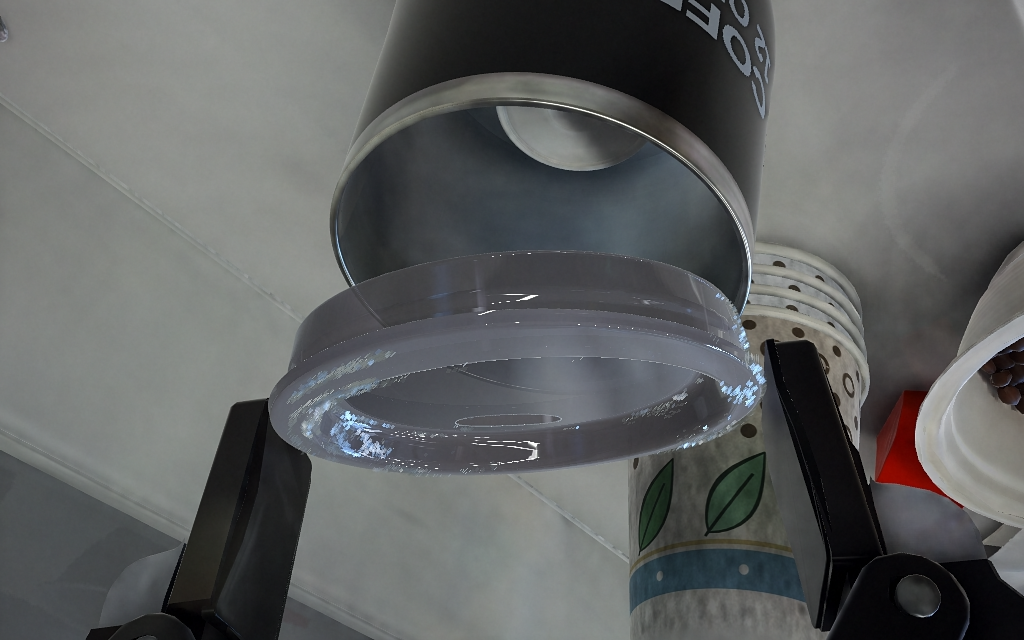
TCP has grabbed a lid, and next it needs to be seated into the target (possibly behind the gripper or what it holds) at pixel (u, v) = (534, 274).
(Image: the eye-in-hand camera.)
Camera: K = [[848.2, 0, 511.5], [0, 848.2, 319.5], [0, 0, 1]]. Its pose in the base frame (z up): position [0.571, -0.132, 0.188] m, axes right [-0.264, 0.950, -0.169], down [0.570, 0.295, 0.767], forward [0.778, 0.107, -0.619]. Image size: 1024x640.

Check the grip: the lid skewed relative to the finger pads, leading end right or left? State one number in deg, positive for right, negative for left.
0

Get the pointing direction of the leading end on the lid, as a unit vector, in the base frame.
[-0.23, -0.30, -0.93]

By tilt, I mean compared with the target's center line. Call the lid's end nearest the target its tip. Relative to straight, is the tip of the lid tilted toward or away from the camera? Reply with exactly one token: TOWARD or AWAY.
TOWARD

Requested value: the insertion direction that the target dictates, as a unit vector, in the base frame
[0.00, 0.00, -1.00]

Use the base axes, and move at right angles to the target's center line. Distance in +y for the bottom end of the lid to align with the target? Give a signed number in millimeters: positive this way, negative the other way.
1.2

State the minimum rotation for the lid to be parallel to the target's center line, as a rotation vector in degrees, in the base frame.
[17, -14, 0]

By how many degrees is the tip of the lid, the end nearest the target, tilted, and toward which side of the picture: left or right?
15° to the left

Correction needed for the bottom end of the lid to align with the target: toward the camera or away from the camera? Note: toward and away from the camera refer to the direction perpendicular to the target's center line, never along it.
Away

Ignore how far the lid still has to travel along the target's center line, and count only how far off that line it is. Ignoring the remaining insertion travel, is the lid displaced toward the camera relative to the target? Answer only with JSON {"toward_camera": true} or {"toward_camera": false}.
{"toward_camera": true}
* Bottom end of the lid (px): [516, 342]
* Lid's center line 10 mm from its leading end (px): [520, 398]
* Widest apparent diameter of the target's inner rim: 412 px
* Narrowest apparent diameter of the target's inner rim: 276 px
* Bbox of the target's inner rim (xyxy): [337, 107, 743, 391]
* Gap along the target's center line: 19.4 mm
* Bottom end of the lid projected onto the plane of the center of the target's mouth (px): [534, 259]
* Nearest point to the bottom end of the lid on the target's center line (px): [517, 356]
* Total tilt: 22°
